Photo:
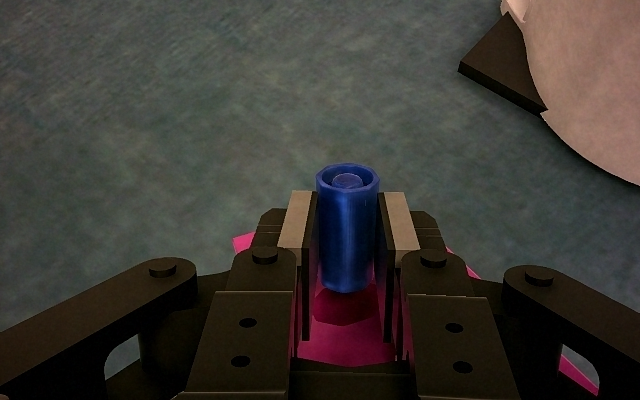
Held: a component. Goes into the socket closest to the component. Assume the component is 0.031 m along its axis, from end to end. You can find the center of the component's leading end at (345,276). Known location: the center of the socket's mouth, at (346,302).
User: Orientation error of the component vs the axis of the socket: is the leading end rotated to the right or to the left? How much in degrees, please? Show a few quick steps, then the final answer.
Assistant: Leading end at (345,276)
30 mm back along its center line: (347,180)
If it were straight, that would be at (325,178)
The difference has a component of 21.1 px to the right
At about 3.91 px/mm, that's 21.1 / 3.91 = 5.4 mm
Its rear end leans asin(5.4 / 30) = 10° that way, so its leading end points to the left
Answer: 10 deg left
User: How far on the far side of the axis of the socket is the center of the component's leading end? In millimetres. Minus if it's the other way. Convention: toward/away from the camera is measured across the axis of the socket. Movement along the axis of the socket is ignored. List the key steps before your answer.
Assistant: Leading end at (345,276), socket at (346,302)
Gap along the axis ≈ 3.8 mm
Pushed straight in, it lands at (347,287)
Its miss has a component of 13.7 px further from the camera
Scale that way ≈ 2.04 px/mm
Offset = 13.7 / 2.04 = 6.7 mm
Answer: 6.7
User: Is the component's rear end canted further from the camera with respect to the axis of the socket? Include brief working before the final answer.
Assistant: If it were straight, the component would be seen about 58° from end-on
It's seen about 54° from end-on
Its rear end leans 58 - 54 = 4° nearer to the camera, so its leading end points further from the camera
Answer: No
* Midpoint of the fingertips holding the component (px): (347,237)
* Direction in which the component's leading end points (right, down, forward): [0.00, 0.87, 0.48]
